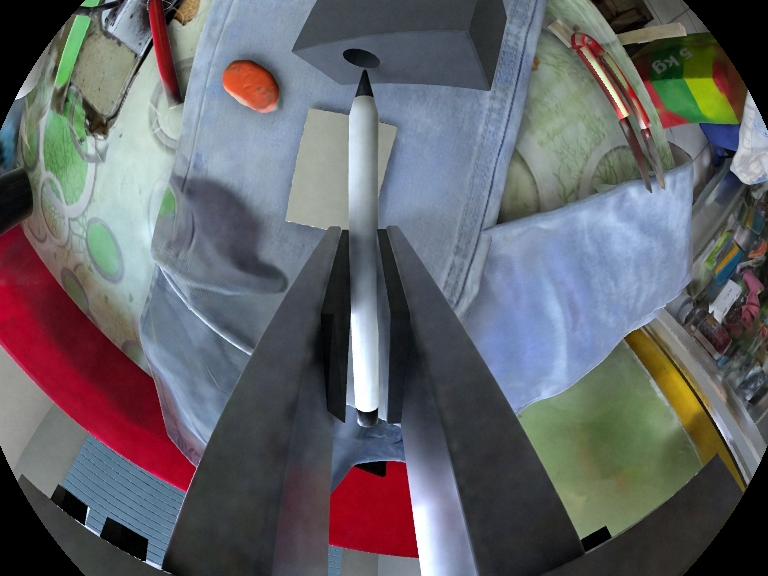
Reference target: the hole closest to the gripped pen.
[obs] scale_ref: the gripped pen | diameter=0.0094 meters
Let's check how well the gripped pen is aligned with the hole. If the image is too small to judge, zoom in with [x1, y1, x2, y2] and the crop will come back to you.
[310, 20, 450, 160]
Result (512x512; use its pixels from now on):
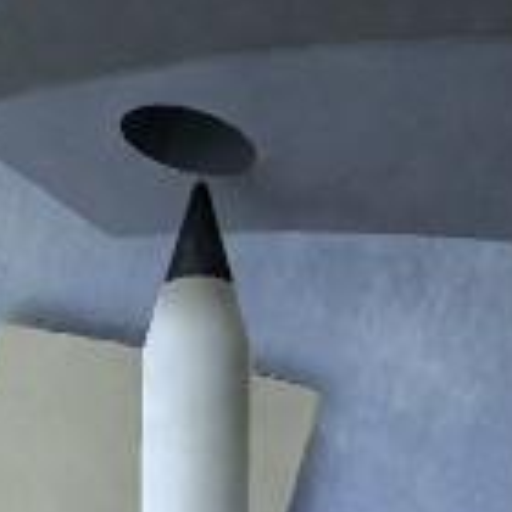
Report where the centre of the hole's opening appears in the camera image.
[187, 141]
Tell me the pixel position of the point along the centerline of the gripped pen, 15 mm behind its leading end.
[198, 319]
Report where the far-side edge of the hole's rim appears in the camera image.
[177, 169]
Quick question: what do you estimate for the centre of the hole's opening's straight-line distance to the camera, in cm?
10.3 cm
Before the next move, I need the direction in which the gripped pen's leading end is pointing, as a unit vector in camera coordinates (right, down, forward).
[0.00, -0.96, -0.28]
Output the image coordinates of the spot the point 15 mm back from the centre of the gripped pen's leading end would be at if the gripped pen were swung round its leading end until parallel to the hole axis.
[151, 313]
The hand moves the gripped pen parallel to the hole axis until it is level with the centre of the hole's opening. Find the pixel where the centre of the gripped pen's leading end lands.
[206, 165]
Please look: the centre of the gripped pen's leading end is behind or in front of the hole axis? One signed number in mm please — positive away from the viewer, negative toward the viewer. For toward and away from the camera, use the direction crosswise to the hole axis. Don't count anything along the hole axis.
+4
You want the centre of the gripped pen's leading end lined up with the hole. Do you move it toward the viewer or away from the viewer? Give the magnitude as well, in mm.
4 mm toward
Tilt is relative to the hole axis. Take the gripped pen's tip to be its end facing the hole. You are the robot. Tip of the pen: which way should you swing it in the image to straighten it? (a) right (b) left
a
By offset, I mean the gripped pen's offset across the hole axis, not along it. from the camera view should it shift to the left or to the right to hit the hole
to the left
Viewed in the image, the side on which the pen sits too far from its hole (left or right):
Right
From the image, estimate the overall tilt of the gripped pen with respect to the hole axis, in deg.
16
